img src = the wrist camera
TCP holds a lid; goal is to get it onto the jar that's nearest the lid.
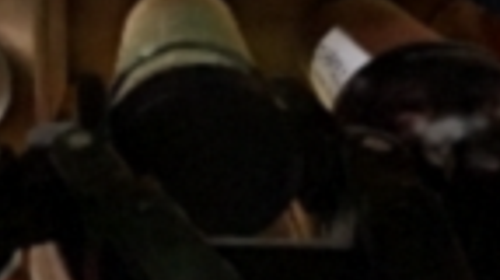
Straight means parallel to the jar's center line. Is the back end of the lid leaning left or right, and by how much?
Right, 7.7°
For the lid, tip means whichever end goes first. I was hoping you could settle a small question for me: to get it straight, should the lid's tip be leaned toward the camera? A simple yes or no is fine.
No
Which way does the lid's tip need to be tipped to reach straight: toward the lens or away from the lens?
Away from the lens, by 7.4°.
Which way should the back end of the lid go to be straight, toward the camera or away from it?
Toward the camera, by 7.4°.
